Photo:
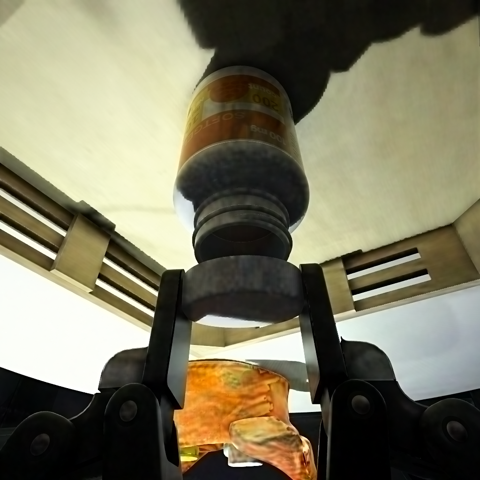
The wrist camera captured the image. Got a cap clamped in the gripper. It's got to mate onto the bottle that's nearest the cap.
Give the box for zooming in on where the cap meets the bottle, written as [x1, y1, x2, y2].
[130, 200, 330, 400]
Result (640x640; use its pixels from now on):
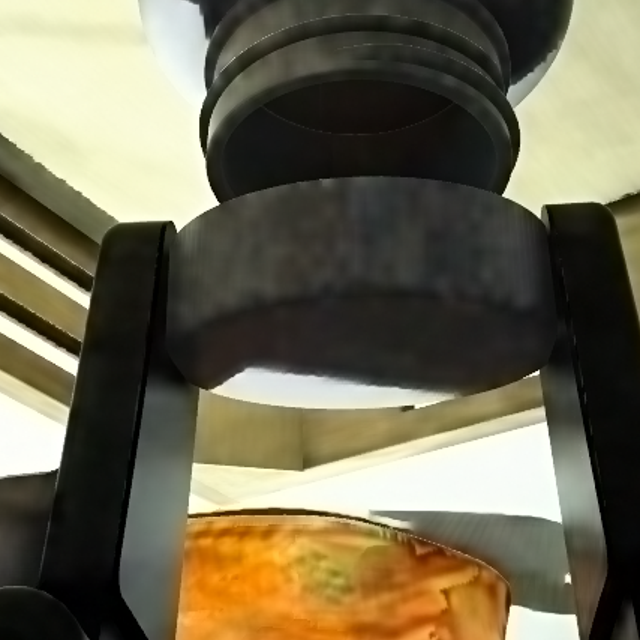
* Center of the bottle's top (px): x=359, y=175
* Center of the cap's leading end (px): x=359, y=259
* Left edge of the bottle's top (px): x=204, y=178
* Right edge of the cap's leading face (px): x=549, y=252
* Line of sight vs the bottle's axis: 52°
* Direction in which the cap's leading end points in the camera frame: [-0.03, -0.88, 0.48]
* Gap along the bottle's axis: 11.6 mm
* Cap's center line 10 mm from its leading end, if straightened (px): x=361, y=342
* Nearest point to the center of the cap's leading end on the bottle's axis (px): x=360, y=260
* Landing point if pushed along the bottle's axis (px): x=358, y=173

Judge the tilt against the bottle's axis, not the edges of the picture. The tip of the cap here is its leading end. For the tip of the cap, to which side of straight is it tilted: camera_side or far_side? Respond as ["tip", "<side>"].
["tip", "camera_side"]

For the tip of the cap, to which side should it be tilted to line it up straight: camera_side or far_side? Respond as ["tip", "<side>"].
["tip", "far_side"]

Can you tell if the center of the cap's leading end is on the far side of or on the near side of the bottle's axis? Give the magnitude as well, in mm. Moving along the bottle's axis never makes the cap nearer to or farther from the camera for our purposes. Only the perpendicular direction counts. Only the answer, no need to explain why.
Near side, 0.3 mm

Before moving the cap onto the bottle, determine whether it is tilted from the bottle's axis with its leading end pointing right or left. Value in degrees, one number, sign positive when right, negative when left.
-1
